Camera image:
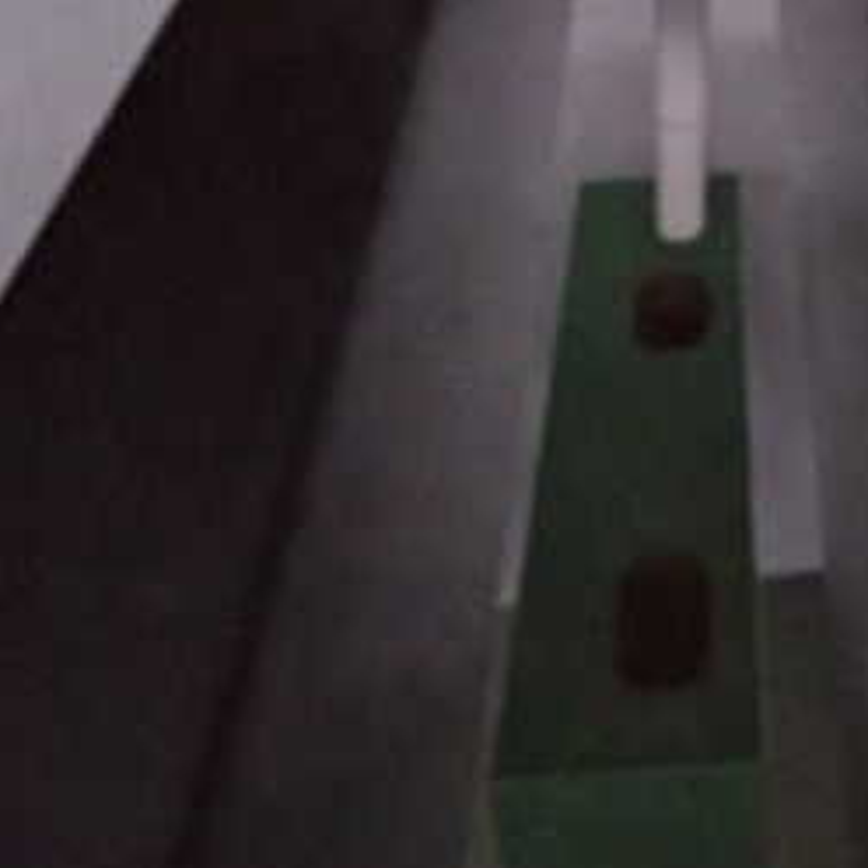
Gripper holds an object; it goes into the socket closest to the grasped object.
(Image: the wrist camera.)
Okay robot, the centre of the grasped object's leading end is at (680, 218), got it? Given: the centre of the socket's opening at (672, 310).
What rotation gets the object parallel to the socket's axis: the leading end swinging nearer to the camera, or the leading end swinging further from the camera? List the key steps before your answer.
If it were straight, the object would be seen about 41° from end-on
It's seen about 30° from end-on
Its rear end leans 41 - 30 = 11° nearer to the camera, so its leading end points further from the camera
Final answer: Nearer

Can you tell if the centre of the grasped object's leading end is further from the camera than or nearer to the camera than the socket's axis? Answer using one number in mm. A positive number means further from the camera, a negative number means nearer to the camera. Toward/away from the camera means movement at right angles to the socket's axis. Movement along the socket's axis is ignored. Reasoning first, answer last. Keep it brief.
Leading end at (680, 218), socket at (672, 310)
Gap along the axis ≈ 20.0 mm
Pushed straight in, it lands at (688, 319)
Its miss has a component of 11.6 px nearer to the camera
Scale that way ≈ 6.43 px/mm
Offset = 11.6 / 6.43 = 1.8 mm
Final answer: -1.8

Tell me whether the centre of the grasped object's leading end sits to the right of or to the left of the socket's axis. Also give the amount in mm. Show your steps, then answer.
Leading end at (680, 218), socket at (672, 310)
Gap along the axis ≈ 20.0 mm
Pushed straight in, it lands at (688, 319)
Its miss has a component of 14.9 px to the right
Scale that way ≈ 6.35 px/mm
Offset = 14.9 / 6.35 = 2.3 mm
Final answer: Right, 2.3 mm

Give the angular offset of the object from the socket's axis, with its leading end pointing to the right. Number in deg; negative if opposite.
-3
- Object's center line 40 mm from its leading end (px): (681, 37)
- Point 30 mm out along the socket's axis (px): (659, 157)
